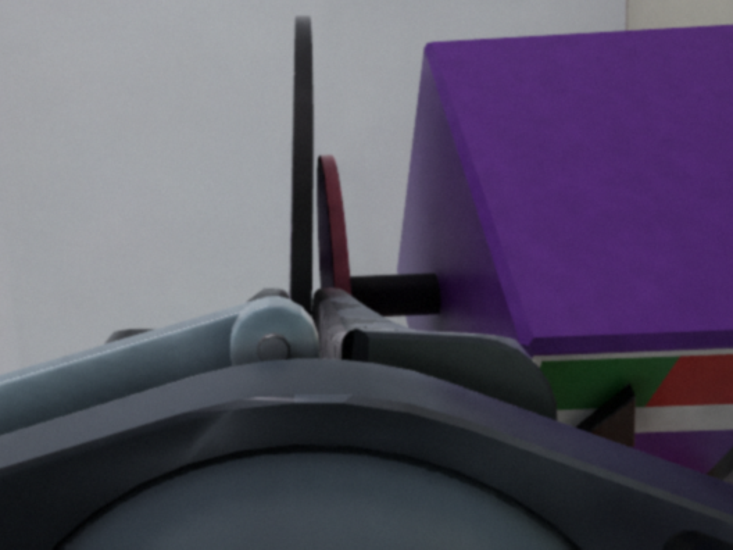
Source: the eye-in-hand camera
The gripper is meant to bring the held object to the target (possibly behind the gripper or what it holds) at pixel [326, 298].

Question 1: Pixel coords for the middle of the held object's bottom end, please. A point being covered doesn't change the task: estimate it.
(303, 272)
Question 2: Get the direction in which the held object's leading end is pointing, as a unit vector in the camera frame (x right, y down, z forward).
[1.00, 0.02, -0.05]
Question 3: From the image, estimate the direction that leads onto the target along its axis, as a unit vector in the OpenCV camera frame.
[1.00, -0.05, -0.04]
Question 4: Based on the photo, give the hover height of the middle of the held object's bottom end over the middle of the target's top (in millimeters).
6.3
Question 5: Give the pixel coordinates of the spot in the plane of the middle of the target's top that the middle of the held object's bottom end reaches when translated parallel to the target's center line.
(324, 272)
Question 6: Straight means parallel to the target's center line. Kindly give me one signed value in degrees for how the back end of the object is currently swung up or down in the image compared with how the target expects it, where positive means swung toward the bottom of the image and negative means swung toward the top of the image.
-4°
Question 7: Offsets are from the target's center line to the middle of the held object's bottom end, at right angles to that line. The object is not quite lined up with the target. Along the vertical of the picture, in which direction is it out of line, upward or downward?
Upward
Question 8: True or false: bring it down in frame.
True
